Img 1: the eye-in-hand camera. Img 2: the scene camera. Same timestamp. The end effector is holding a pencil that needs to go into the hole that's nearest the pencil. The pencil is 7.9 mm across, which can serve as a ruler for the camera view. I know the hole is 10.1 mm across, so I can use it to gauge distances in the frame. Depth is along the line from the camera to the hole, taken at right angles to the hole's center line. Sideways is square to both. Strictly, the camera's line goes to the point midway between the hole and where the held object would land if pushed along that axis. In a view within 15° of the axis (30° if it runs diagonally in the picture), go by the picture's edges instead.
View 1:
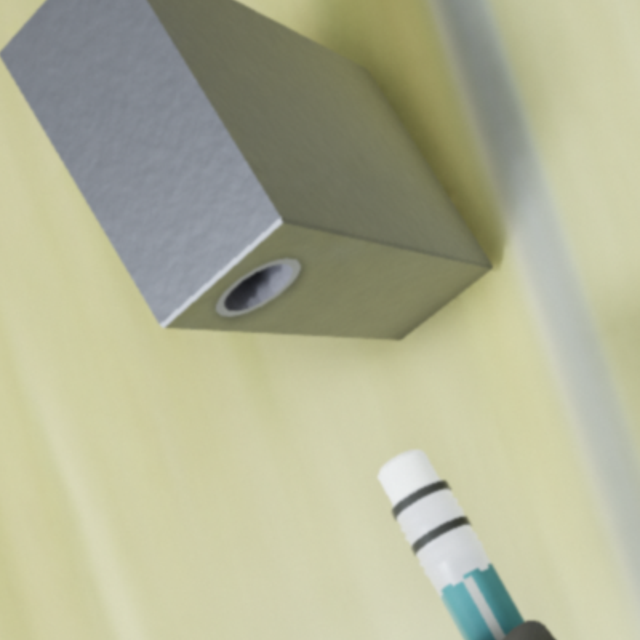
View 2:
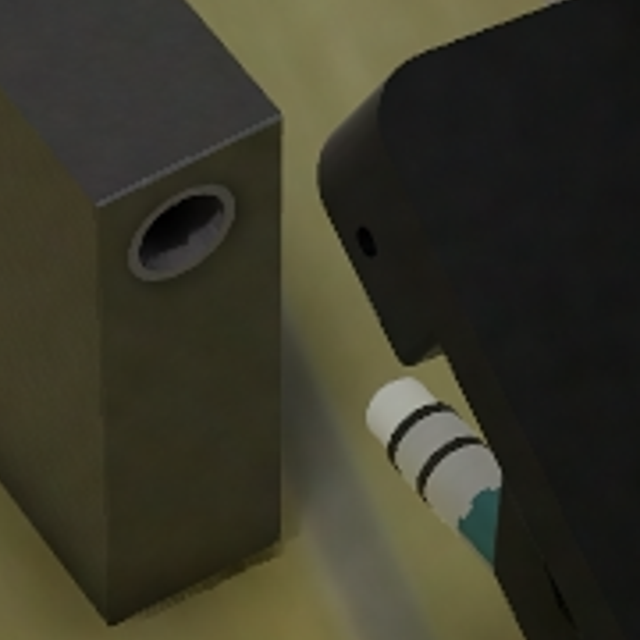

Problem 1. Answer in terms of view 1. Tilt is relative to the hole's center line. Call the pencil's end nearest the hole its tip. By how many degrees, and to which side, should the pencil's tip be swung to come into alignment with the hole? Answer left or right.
2.2 degrees, left
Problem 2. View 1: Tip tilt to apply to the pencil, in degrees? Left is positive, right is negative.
+2.2°
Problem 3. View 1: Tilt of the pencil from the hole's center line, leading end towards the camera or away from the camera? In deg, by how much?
Away, 4.4°
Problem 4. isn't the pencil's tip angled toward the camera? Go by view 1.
no
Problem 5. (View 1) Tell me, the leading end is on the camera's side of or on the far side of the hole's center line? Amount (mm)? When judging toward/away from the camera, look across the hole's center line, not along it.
Camera's side, 3.8 mm
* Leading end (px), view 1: (399, 461)
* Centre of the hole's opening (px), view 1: (258, 288)
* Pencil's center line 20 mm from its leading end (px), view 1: (477, 600)
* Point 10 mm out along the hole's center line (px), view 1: (297, 351)
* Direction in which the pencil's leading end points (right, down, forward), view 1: [-0.48, -0.86, 0.18]
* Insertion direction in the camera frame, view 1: [-0.52, -0.85, 0.11]
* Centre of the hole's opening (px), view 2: (181, 233)
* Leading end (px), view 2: (391, 401)
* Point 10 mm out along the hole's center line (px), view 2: (236, 299)
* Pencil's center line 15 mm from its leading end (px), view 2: (478, 499)
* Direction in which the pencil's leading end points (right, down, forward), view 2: [-0.50, -0.58, 0.64]
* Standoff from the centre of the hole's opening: 29.9 mm
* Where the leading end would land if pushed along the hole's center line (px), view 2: (224, 200)
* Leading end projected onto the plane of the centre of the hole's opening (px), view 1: (278, 263)
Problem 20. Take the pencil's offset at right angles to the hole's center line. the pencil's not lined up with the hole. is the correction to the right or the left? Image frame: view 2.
to the left
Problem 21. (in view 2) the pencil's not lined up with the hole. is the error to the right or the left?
to the right
